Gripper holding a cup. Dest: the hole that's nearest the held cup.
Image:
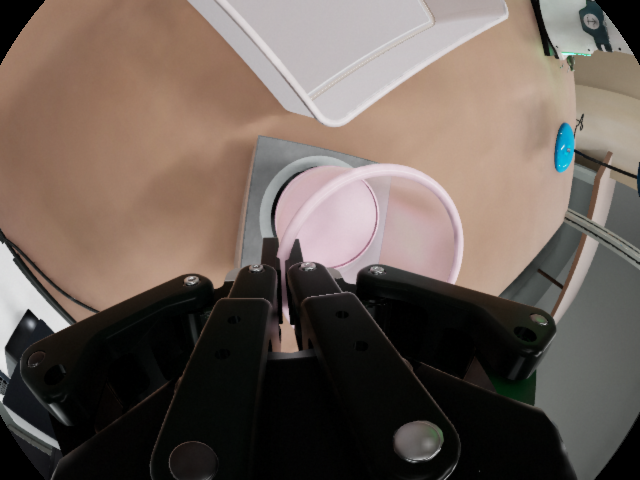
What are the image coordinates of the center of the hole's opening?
[322, 218]

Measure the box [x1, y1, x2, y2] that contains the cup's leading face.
[274, 165, 377, 268]

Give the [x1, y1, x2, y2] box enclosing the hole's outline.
[270, 166, 367, 269]

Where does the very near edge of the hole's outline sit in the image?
[271, 209]

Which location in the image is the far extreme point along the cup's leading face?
[375, 228]

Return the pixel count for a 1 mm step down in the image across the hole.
1.2

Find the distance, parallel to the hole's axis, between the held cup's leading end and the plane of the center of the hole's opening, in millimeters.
10.6 mm

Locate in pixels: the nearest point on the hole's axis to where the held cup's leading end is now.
[327, 219]

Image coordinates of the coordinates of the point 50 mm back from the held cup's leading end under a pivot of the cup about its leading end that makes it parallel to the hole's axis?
[359, 225]

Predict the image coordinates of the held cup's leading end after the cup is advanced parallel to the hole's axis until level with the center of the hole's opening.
[323, 218]

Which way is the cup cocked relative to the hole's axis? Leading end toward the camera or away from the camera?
Away

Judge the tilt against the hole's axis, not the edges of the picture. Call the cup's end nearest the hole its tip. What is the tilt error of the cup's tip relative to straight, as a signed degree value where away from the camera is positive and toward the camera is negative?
+5°

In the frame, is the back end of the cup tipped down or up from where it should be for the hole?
down

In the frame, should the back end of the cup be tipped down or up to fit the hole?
up

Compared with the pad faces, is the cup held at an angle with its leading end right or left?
Left

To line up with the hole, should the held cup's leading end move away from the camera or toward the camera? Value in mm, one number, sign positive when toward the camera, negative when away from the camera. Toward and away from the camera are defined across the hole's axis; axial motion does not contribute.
+0.9
